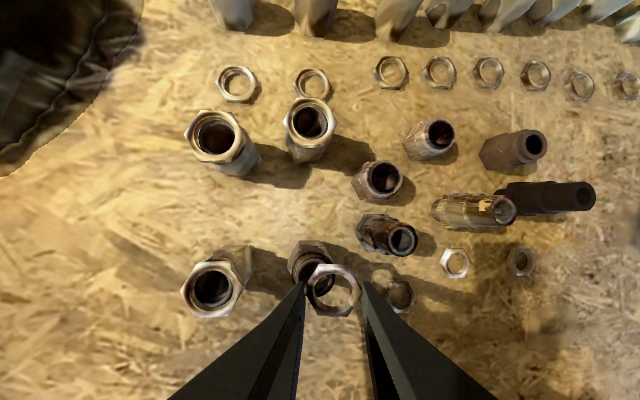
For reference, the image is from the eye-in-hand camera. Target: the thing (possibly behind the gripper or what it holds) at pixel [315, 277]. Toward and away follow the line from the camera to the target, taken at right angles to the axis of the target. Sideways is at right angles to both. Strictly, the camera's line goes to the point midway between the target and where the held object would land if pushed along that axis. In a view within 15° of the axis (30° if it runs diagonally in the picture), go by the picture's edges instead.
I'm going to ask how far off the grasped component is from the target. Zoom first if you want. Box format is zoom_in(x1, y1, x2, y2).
zoom_in(280, 230, 390, 340)
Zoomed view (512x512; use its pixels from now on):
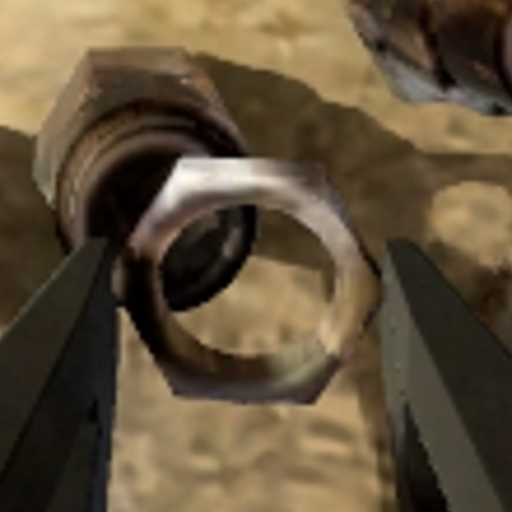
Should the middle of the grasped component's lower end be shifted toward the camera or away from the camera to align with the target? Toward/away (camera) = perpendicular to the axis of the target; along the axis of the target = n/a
toward
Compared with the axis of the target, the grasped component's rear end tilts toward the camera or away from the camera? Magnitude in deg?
4.2° away
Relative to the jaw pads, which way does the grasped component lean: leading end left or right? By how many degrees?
Hard to tell from this view: probably between 11.0° left and 19.0° right. A closer look or another angle would help.
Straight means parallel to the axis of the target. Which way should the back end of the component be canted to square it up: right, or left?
It should be canted right.
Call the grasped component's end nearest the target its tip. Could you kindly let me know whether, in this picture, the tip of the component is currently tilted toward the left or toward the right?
The tip is tilted toward the right.
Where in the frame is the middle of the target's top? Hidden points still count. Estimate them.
[165, 219]
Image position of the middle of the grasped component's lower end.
[247, 272]
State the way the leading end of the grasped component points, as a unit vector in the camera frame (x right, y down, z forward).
[0.06, -0.12, 0.99]
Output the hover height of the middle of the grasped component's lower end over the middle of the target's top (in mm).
6.3
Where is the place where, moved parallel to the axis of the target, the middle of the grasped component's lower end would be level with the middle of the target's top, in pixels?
[237, 251]
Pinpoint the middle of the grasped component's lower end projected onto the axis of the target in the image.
[172, 238]
